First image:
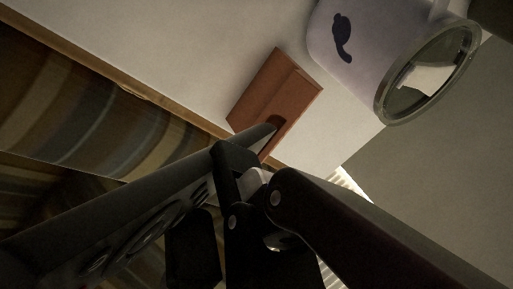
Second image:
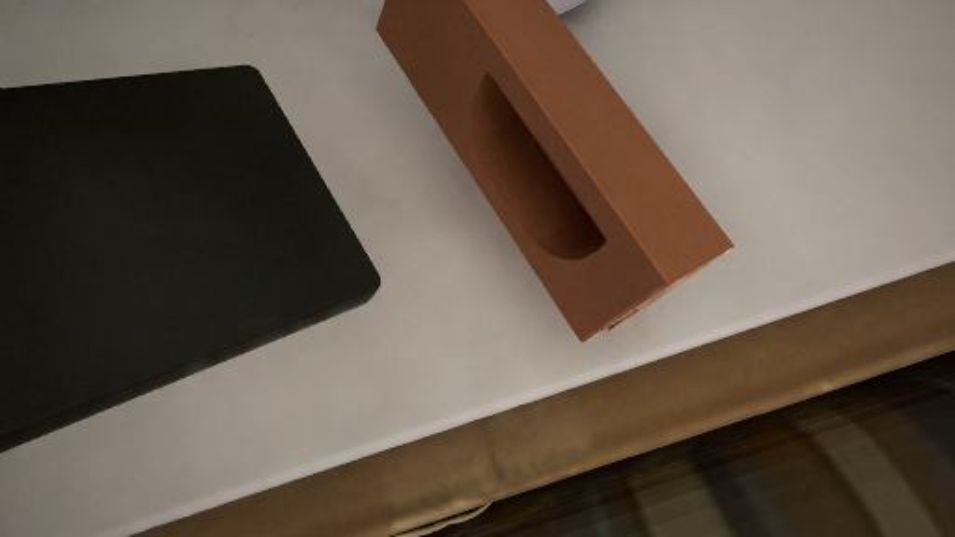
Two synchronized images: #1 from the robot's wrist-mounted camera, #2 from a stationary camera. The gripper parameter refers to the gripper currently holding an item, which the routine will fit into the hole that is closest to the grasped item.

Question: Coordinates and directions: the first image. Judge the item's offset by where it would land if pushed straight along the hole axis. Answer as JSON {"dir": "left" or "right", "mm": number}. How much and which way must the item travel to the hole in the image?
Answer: {"dir": "left", "mm": 5.8}

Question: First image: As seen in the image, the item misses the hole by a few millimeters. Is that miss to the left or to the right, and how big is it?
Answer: To the right, 5.8 mm

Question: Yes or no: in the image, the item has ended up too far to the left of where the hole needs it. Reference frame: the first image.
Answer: No

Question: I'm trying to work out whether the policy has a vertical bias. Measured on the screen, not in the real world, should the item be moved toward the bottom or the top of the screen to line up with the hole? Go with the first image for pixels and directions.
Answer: Bottom

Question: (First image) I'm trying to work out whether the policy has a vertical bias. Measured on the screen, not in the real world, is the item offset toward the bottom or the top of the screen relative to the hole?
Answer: Top
